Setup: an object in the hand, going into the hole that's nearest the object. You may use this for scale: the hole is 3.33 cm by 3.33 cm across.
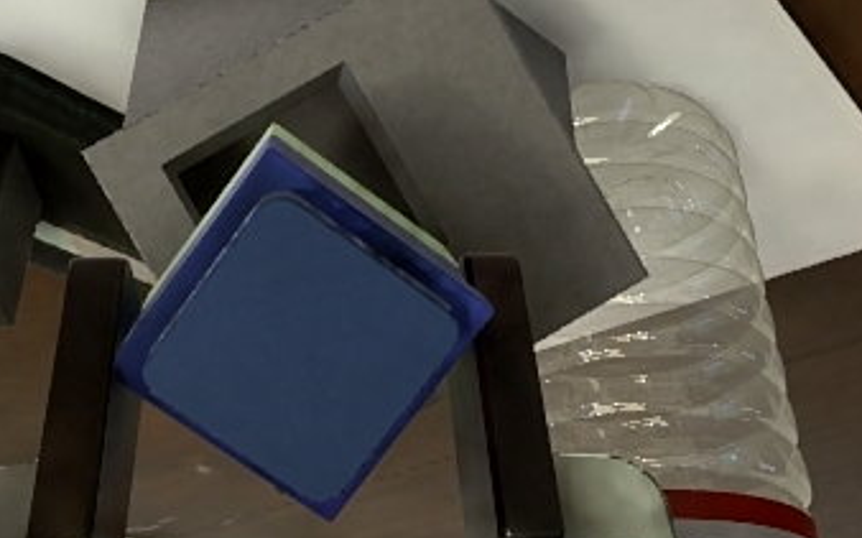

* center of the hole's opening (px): (306, 204)
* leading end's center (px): (297, 269)
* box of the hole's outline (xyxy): [160, 60, 450, 350]
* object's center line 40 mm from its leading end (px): (301, 346)
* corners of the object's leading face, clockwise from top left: (273, 121), (444, 246), (320, 410), (149, 292)
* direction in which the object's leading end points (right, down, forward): [-0.05, -0.17, 0.98]
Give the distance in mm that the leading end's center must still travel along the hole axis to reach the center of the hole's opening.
Unclear when looking along the axis: roughly 1 to 18 mm. A look from the side would settle it.
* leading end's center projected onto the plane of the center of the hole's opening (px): (297, 268)
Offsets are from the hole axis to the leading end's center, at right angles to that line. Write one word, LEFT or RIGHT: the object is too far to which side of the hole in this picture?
LEFT
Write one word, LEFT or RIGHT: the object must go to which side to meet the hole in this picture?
RIGHT
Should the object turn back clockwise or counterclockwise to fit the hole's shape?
clockwise
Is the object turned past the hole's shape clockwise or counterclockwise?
counterclockwise
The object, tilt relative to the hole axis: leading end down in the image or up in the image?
up
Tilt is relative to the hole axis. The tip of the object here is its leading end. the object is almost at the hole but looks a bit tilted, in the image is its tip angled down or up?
its tip is angled up.
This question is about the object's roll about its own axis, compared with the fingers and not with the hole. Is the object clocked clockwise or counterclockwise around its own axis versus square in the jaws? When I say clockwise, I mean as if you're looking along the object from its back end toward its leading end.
clockwise
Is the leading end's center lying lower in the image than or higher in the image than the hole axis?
lower
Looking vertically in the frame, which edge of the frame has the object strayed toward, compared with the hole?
The bottom edge
